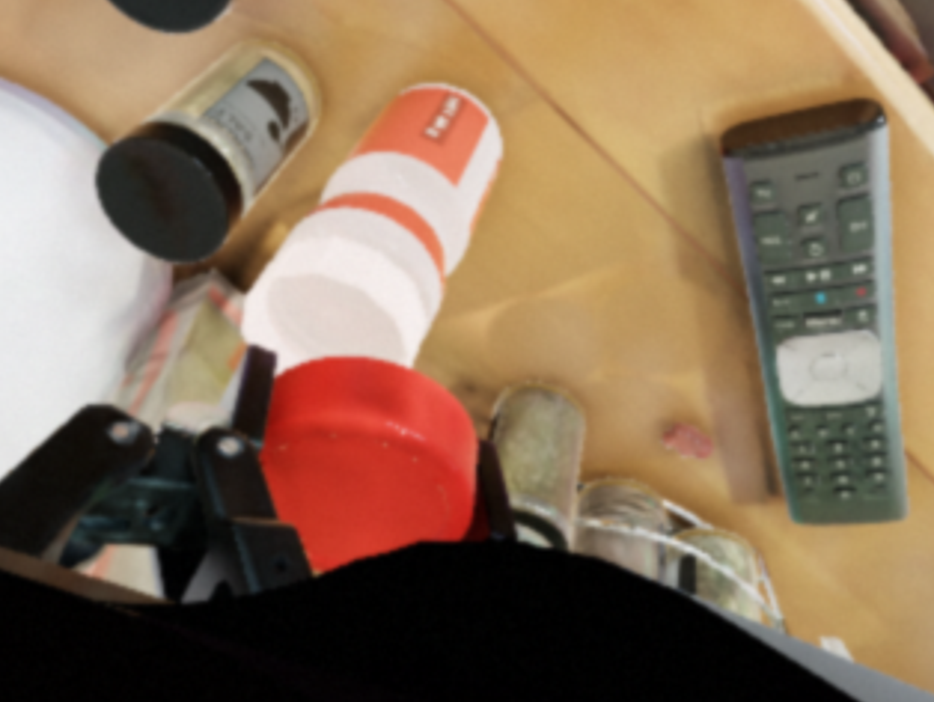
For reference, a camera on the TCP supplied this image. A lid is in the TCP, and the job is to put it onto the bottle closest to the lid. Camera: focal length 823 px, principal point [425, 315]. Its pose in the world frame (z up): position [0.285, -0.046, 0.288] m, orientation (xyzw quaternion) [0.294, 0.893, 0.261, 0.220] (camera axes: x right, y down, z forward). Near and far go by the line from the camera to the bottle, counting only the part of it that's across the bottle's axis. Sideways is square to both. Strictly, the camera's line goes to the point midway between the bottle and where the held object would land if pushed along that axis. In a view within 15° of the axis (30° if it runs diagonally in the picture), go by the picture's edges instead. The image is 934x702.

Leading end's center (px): [361, 443]
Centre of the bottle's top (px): [325, 343]
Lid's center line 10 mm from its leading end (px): [355, 474]
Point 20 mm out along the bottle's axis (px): [298, 393]
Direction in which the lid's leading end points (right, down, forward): [0.08, -0.60, 0.80]
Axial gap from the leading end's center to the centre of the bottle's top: 31 mm
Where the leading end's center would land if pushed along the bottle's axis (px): [395, 360]
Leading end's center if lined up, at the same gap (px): [283, 422]
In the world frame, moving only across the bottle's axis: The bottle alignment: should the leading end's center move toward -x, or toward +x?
+x
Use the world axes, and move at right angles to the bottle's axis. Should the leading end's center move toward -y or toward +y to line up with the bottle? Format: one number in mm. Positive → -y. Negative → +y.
14
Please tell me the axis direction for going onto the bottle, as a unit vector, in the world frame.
[0.00, 0.00, -1.00]
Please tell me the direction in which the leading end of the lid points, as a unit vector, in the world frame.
[0.13, -0.10, -0.99]
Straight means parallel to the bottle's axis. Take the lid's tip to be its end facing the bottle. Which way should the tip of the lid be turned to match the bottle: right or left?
Right
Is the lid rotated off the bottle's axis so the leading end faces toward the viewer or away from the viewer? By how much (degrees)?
4 deg away
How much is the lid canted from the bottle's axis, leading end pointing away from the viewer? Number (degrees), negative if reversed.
4
